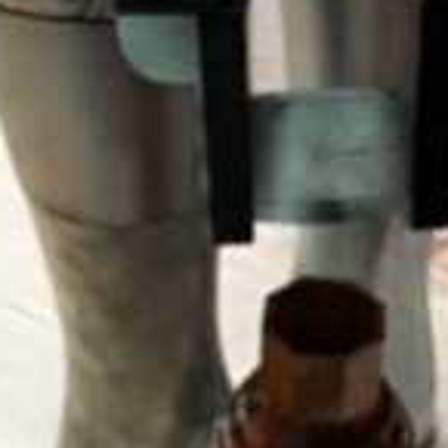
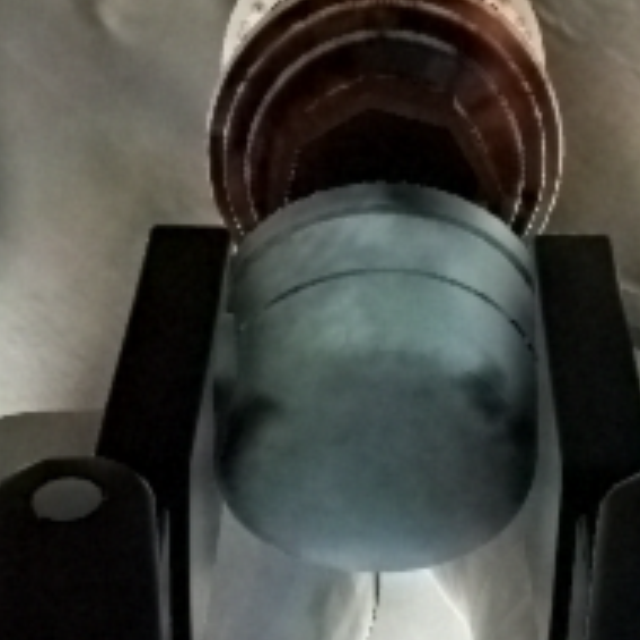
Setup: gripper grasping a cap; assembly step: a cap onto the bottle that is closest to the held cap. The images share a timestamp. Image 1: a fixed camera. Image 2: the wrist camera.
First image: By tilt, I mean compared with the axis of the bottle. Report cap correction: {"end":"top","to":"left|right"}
{"end":"top","to":"right"}
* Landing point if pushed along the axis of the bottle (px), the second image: (383, 255)
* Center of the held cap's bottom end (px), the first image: (326, 212)
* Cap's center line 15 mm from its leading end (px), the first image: (323, 123)

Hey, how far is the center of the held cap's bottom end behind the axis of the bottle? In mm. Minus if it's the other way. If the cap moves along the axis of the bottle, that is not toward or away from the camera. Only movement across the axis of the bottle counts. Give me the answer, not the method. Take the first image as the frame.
4.3
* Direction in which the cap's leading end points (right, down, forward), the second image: [-0.04, -0.67, 0.74]
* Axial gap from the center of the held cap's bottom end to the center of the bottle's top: 20.6 mm
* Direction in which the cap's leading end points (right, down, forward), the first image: [0.02, 0.95, 0.30]
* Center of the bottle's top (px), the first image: (324, 316)

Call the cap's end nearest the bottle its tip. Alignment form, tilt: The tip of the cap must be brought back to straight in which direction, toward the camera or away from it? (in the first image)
The tip must be brought back 27.8° away from the camera.

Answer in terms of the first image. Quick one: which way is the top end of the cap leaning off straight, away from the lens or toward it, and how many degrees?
Away from the lens, 27.8°
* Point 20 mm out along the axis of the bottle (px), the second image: (383, 257)
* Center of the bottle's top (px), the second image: (384, 212)
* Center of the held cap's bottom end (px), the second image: (382, 305)
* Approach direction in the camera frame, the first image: [-0.07, 0.70, 0.71]
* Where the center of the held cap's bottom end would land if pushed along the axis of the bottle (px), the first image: (320, 301)

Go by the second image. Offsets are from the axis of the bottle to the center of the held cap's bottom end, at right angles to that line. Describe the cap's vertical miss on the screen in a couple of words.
Too far down

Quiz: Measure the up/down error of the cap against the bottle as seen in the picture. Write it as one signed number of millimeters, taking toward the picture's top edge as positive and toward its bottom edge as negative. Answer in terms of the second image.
-4.4 mm
